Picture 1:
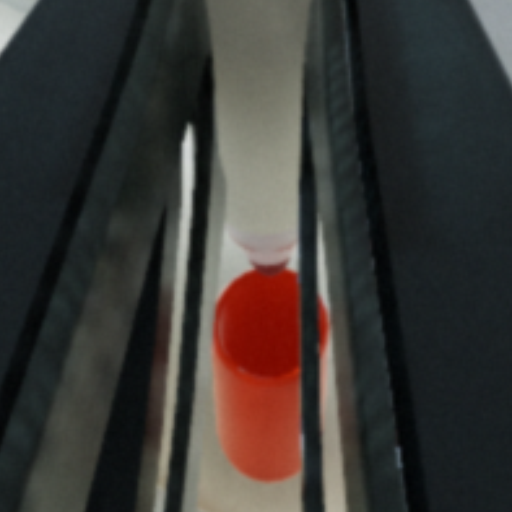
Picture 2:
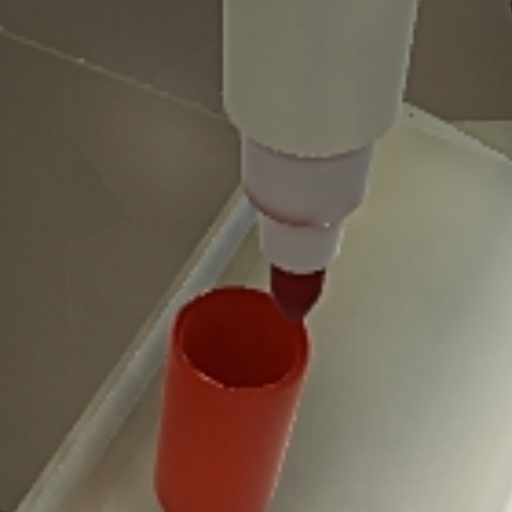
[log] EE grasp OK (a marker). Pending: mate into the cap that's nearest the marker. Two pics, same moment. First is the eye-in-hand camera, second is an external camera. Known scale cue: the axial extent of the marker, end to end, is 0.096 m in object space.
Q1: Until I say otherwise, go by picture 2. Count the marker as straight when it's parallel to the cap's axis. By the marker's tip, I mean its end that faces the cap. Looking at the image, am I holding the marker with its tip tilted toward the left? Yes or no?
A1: No
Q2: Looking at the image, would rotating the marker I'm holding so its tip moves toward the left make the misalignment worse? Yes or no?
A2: No
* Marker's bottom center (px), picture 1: [270, 267]
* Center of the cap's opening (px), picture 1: [269, 323]
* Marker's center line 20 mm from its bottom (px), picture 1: [265, 169]
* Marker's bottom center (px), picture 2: [293, 314]
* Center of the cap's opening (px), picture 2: [241, 338]
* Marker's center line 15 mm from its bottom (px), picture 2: [306, 163]
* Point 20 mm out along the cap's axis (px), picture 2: [272, 138]
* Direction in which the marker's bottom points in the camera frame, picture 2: [0.06, 0.66, 0.75]
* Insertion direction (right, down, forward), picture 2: [-0.02, 0.66, 0.75]
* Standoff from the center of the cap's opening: 3 mm
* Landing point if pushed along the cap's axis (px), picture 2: [288, 340]
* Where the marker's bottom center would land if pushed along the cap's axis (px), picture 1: [270, 282]
